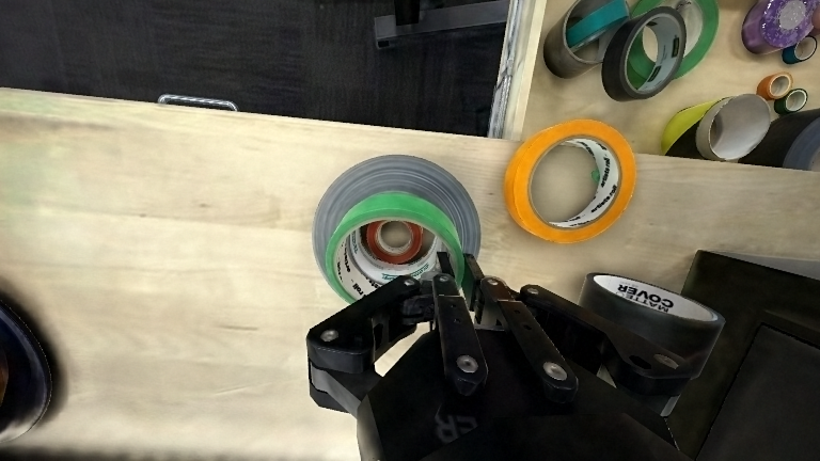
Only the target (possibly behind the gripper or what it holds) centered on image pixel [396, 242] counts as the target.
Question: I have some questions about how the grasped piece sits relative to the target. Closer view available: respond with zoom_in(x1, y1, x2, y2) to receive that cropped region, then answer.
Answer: zoom_in(200, 0, 540, 340)
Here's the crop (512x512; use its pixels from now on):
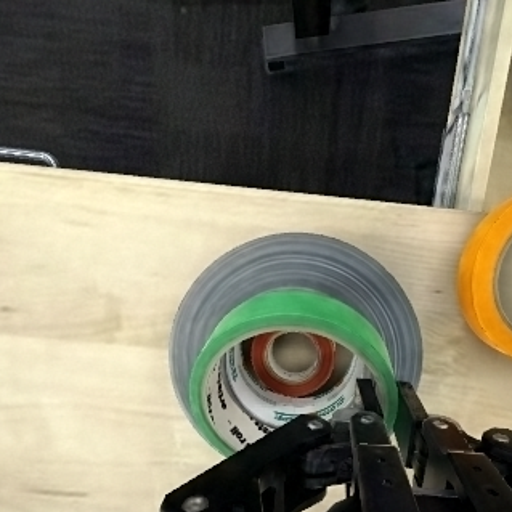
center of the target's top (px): [295, 365]
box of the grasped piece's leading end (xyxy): [206, 289, 390, 443]
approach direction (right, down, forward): [0.01, -0.23, 0.97]
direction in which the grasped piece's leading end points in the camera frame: [0.04, -0.50, 0.87]
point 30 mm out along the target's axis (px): [291, 383]
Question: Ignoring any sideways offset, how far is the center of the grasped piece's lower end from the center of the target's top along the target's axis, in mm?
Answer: Can't tell exactly at this size: probably 4 to 25 mm. A closer look would help.
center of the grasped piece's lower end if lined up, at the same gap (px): [293, 376]
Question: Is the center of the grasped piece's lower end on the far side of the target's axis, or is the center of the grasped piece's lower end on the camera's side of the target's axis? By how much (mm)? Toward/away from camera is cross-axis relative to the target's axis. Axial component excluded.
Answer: 0.7 mm to the camera's side
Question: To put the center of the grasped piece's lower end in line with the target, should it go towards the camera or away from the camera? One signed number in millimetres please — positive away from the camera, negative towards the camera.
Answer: 0.7
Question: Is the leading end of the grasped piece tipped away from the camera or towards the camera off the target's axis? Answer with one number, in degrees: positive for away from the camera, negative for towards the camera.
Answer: -17
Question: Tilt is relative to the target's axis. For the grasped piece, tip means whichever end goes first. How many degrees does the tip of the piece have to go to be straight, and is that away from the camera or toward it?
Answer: 17°, away from the camera
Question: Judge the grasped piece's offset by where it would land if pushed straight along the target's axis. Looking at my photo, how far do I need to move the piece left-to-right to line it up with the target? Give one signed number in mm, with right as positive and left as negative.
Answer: -1.9 mm
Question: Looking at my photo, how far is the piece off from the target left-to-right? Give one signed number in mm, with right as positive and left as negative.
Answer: +1.9 mm
